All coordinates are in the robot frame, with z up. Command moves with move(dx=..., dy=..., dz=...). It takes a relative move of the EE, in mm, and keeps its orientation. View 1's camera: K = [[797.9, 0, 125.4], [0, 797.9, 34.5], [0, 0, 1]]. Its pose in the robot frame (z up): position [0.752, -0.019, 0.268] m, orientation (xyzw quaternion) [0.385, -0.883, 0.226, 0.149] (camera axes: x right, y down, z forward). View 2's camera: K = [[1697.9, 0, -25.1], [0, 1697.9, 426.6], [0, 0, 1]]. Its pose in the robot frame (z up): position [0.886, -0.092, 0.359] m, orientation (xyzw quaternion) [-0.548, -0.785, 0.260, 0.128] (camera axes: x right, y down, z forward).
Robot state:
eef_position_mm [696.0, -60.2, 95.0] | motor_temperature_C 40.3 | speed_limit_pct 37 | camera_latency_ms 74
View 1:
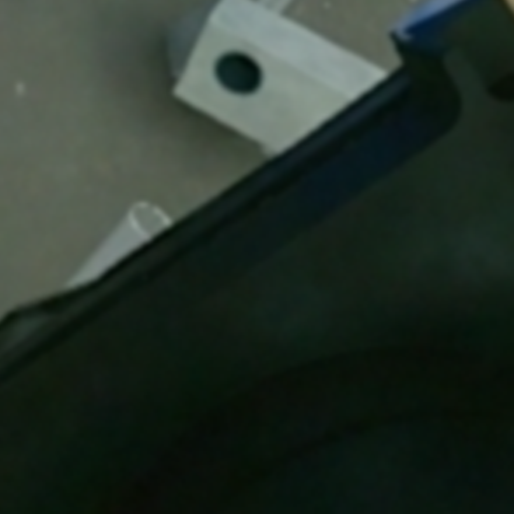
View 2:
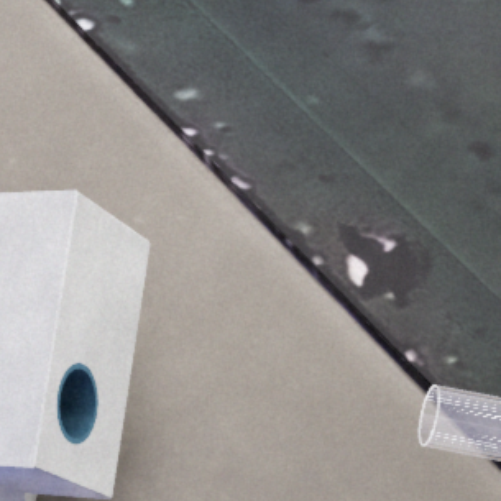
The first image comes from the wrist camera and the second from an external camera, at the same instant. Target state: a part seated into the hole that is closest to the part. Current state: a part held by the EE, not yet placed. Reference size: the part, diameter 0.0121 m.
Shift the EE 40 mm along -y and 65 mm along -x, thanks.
move(dx=-65.0, dy=-40.0, dz=0.0)
